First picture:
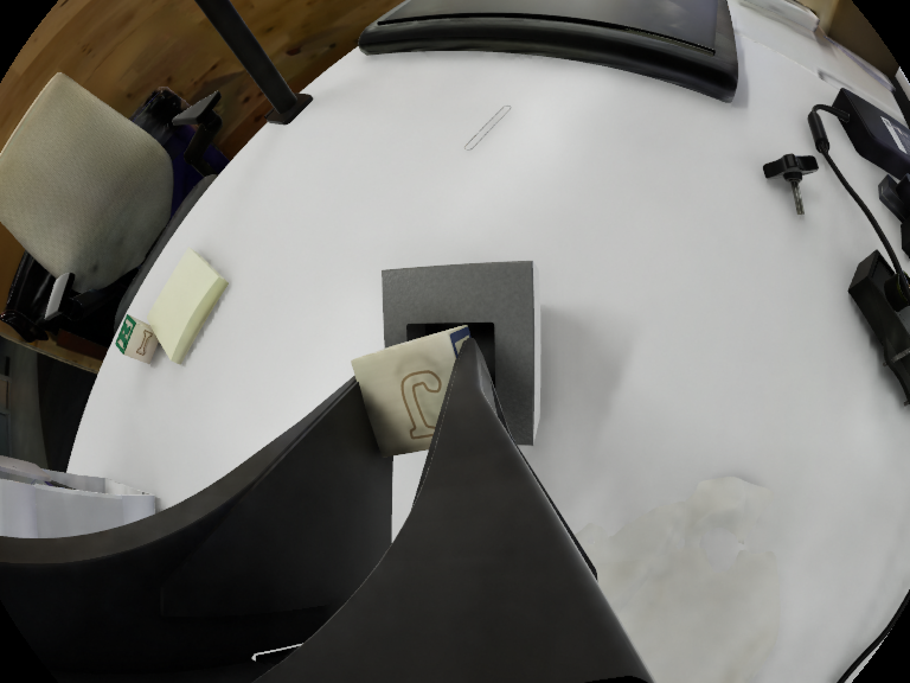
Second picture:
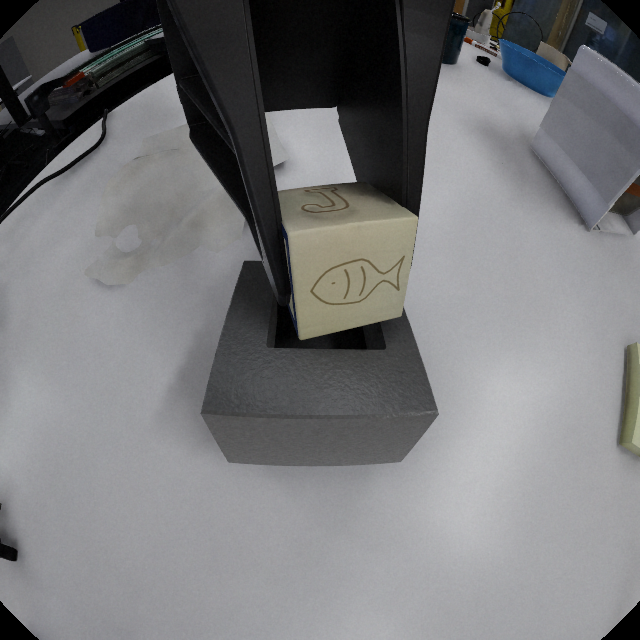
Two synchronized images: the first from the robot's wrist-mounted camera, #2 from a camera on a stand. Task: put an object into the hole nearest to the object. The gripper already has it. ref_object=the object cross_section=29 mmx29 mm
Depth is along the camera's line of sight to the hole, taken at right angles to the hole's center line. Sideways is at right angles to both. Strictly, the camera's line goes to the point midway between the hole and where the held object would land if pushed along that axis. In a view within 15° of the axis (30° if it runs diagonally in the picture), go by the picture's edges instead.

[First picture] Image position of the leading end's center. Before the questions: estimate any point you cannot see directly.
(439, 377)
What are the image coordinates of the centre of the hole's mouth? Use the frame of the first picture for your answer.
(450, 368)
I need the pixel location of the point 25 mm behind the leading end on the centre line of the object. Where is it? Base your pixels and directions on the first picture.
(417, 396)
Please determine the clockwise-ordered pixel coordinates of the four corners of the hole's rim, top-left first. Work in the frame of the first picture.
(406, 323), (494, 322), (495, 415), (410, 409)
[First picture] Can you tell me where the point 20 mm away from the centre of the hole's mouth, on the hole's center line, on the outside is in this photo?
(429, 380)
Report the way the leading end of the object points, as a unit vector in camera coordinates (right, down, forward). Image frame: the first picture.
[0.20, -0.11, 0.97]
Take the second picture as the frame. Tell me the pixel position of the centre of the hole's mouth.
(324, 308)
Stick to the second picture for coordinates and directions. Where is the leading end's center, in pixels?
(335, 296)
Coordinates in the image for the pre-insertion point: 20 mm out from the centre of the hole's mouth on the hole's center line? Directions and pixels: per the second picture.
(330, 248)
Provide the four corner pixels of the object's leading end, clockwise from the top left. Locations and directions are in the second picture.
(278, 279), (361, 263), (402, 317), (299, 341)
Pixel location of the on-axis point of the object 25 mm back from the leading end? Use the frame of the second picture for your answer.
(335, 216)
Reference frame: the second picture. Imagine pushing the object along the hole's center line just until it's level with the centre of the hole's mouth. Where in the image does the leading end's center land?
(334, 303)
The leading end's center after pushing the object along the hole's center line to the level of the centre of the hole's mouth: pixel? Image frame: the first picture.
(441, 375)
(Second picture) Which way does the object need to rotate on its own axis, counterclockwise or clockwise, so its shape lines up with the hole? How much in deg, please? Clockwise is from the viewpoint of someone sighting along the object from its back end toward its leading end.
clockwise, 15°
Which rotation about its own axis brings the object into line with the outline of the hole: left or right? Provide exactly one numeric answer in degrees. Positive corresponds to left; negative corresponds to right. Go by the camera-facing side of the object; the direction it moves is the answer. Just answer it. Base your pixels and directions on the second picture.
+15
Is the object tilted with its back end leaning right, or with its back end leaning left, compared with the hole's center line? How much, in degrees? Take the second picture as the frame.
left, 5°
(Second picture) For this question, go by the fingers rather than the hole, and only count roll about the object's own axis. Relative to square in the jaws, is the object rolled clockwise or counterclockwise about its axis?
counterclockwise
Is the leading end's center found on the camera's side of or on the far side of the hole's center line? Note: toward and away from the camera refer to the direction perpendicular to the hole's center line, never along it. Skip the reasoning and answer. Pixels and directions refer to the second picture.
far side
